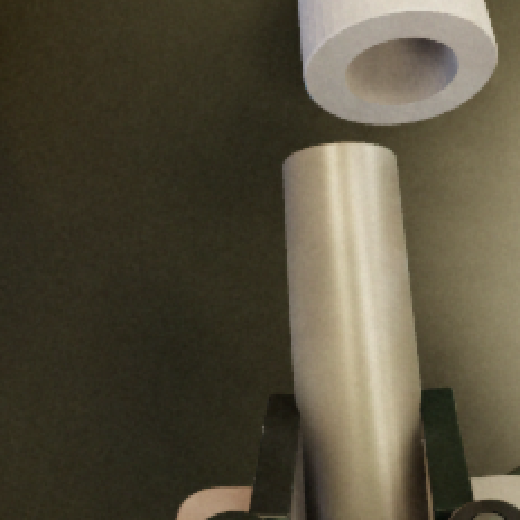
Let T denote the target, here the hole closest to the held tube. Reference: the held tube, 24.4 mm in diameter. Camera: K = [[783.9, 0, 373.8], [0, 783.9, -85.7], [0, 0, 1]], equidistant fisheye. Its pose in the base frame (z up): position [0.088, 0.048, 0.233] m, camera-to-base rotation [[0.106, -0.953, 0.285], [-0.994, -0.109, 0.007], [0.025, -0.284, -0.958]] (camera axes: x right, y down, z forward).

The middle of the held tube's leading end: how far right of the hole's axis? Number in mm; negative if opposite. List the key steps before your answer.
Leading end at [339, 162], hole at [402, 73]
Gap along the axis ≈ 23.8 mm
Pushed straight in, it lands at [330, 74]
Its miss has a component of 71.0 px left
Scale that way ≈ 4.25 px/mm
Offset = 71.0 / 4.25 = 16.7 mm
Final answer: -16.7
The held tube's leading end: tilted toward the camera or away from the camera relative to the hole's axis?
toward
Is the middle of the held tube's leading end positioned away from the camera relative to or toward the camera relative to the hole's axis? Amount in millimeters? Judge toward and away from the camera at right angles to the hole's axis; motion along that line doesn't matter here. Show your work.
Leading end at [339, 162], hole at [402, 73]
Gap along the axis ≈ 23.8 mm
Pushed straight in, it lands at [330, 74]
Its miss has a component of 8.0 px toward the camera
Scale that way ≈ 2.44 px/mm
Offset = 8.0 / 2.44 = 3.3 mm
Final answer: toward, 3.3 mm
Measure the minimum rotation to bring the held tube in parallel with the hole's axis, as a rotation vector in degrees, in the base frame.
[-1, 9, 2]
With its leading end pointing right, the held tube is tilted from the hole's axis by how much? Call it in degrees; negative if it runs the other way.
2
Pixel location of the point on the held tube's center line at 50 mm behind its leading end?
[358, 393]
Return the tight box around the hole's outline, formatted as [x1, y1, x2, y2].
[344, 37, 458, 105]
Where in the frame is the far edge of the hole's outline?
[404, 104]
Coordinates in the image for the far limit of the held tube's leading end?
[344, 180]
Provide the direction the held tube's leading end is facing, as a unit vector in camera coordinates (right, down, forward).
[-0.09, -0.78, 0.62]
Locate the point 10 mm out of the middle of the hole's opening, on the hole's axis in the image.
[407, 108]
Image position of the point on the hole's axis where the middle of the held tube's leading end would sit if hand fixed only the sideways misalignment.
[416, 159]
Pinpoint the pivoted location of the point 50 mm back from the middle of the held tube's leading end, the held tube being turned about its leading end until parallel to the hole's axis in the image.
[365, 387]
